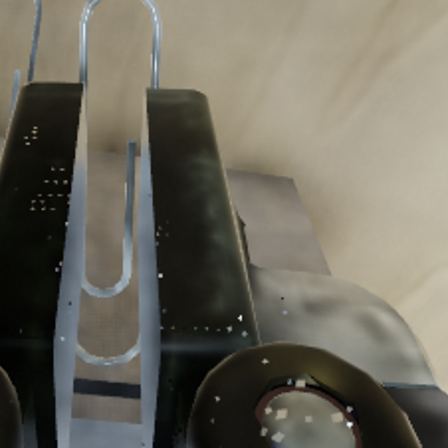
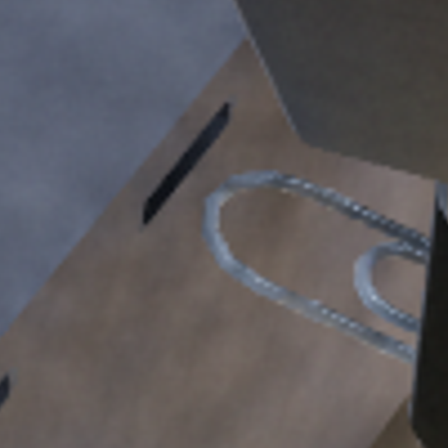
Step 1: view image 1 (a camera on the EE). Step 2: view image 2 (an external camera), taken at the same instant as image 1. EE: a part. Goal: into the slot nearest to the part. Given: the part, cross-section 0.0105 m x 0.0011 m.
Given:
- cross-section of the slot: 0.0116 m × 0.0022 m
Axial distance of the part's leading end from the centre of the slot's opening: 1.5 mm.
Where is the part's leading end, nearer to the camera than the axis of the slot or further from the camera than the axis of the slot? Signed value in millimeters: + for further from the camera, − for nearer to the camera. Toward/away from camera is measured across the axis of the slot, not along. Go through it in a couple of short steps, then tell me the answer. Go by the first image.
The first image: leading end at (106,366), slot at (102,388)
The second image: leading end at (205,199), slot at (187,162)
Let g be the gap along the axis, d the offset away from the first image's camera, and s the offset to the right in the first image
s ≈ -0.2 mm
In the first image it looks 2.7 mm out along the axis: 0.61 g + 0.79 d = 2.7
In the second image it looks 1.9 mm out along the axis: 0.94 g + 0.18 d - 0.29 s = 1.9
Solving: g = 1.5 mm, d = 2.2 mm
=> 2.2
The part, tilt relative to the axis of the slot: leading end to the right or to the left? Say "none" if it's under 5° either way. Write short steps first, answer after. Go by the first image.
Leading end at (106,366)
30 mm back along its center line: (112,148)
If it were straight, that would be at (153,183)
The difference has a component of 51.1 px to the left
At about 8.91 px/mm, that's 51.1 / 8.91 = 5.7 mm
Its rear end leans asin(5.7 / 30) = 11° that way, so its leading end points to the right
=> right
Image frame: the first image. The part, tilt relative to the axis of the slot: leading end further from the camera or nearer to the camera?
nearer
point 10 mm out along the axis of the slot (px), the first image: (116,335)
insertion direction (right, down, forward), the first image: [-0.18, 0.85, 0.50]
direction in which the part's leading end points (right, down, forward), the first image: [-0.03, 0.96, 0.28]
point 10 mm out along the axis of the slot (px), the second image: (329,216)
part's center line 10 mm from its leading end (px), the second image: (349,267)
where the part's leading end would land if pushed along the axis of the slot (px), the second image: (184,191)
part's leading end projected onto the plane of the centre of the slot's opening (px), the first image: (104,373)
